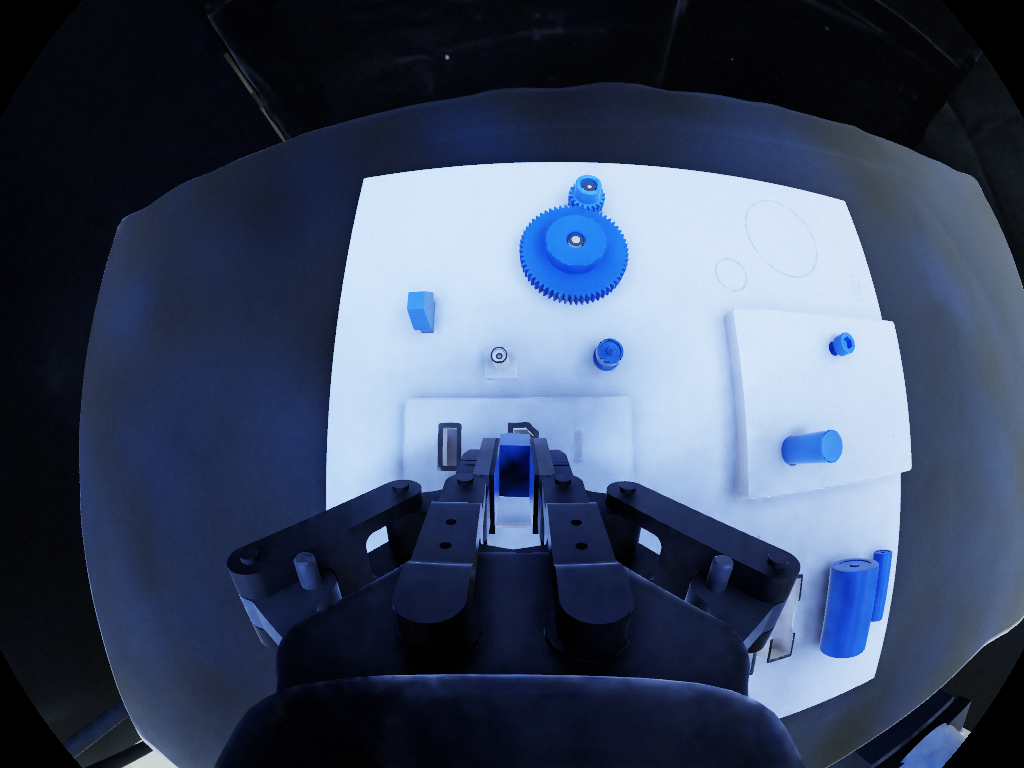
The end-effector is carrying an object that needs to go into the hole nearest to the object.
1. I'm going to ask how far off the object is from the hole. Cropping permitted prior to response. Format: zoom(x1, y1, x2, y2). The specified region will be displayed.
zoom(470, 400, 570, 500)
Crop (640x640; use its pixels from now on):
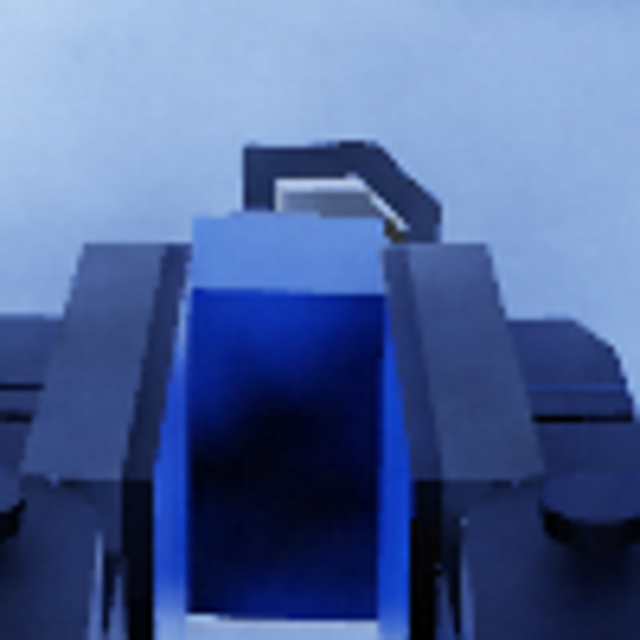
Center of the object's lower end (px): (282, 325)
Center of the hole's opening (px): (337, 297)
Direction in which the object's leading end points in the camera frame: [0.00, -0.13, 0.99]
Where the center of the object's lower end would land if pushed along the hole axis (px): (296, 332)
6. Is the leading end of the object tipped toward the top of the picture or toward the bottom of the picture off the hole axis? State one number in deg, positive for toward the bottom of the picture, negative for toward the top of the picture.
-19
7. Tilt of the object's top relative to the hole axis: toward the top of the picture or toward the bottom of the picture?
Down
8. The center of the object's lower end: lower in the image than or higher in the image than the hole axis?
Lower
